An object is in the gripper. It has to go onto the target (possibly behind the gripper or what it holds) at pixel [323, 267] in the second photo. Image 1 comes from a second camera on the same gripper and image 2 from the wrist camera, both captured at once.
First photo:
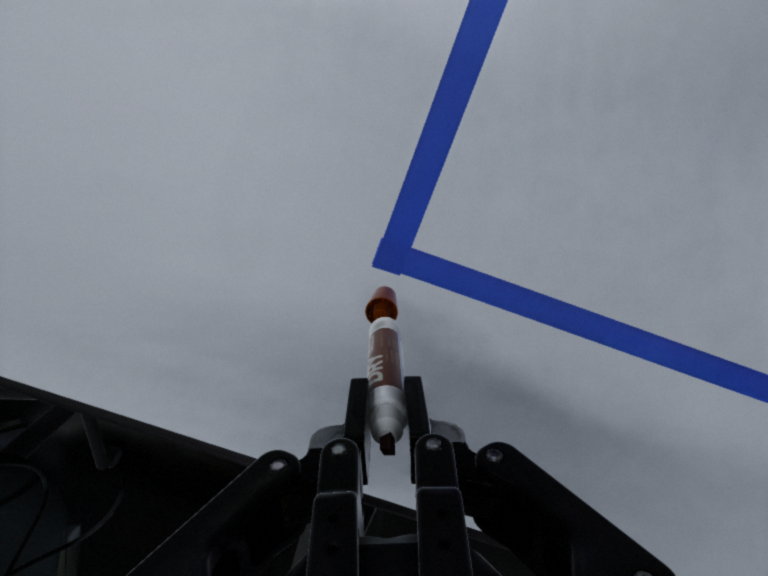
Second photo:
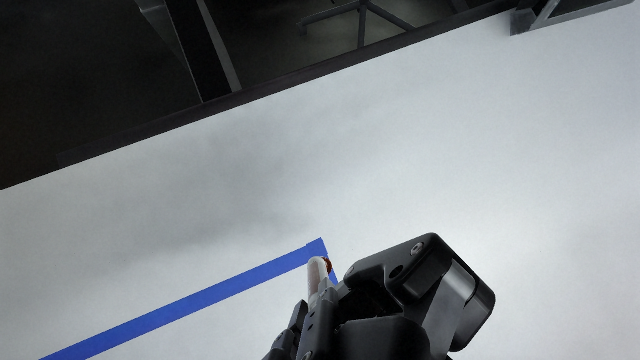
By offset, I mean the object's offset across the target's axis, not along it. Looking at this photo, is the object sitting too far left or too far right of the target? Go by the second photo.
It's sitting too far left.

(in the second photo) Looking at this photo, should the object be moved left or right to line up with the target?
It should be moved right.

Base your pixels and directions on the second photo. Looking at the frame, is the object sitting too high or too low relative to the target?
Too high

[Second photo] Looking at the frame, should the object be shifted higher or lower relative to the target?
Lower

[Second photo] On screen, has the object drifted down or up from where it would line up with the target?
Up

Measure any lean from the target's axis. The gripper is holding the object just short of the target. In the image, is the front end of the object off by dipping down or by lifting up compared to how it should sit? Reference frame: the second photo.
up

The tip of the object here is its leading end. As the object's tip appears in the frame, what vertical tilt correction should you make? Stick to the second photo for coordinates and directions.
Tip tilted down
